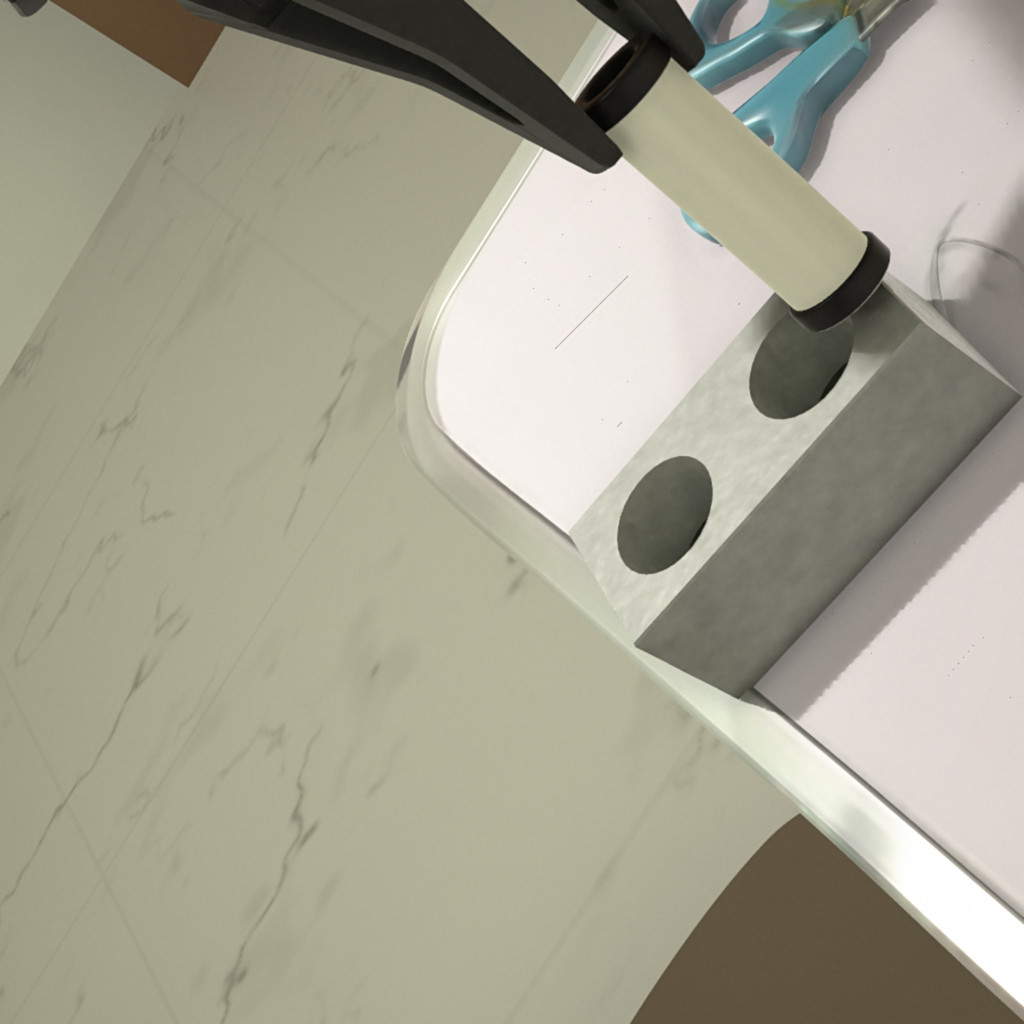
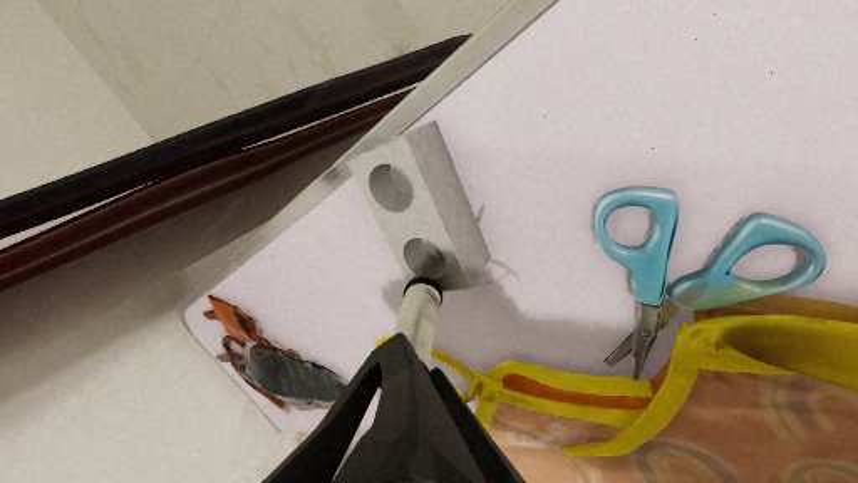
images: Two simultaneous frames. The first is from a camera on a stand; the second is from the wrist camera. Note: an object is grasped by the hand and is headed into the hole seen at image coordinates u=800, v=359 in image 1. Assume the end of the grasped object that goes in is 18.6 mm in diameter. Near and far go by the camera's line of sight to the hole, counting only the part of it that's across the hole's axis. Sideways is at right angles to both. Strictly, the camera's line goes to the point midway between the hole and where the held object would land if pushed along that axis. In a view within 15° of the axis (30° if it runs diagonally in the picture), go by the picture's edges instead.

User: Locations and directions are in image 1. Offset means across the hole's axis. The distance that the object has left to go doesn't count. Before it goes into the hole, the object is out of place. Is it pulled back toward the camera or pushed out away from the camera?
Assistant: Pulled back

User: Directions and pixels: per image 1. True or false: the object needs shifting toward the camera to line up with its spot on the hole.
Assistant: False

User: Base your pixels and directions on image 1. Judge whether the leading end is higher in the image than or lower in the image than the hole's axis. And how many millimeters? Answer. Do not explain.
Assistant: higher, 14 mm

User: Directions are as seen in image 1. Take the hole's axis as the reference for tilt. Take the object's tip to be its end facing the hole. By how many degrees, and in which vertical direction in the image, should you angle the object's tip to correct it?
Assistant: 7° up

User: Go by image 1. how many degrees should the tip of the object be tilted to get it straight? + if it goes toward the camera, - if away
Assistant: -19°

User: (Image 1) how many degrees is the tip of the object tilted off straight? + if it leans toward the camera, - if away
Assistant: +19°

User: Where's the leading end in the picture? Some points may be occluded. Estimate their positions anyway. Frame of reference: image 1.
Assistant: (849, 290)

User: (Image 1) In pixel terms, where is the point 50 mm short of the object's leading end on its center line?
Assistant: (633, 83)

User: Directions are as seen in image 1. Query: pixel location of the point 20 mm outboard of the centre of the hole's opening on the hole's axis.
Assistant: (722, 306)

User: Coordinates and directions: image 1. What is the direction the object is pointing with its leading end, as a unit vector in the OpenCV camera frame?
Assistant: [0.73, 0.62, 0.30]

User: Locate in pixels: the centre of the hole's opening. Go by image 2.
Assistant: (424, 259)

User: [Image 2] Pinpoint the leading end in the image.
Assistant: (423, 292)

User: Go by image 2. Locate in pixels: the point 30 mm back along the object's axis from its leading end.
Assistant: (414, 337)

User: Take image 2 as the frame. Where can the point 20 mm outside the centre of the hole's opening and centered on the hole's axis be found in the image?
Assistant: (402, 283)

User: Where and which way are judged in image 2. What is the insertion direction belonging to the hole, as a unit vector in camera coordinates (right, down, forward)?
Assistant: [0.45, -0.49, 0.75]

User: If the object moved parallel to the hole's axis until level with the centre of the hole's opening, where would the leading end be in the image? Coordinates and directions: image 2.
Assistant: (429, 285)

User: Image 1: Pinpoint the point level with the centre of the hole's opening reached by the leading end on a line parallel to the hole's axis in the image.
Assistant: (869, 305)

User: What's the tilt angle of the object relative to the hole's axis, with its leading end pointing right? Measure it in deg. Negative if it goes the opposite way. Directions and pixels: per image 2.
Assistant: -15

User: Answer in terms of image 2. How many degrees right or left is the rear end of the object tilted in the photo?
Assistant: 15° right.
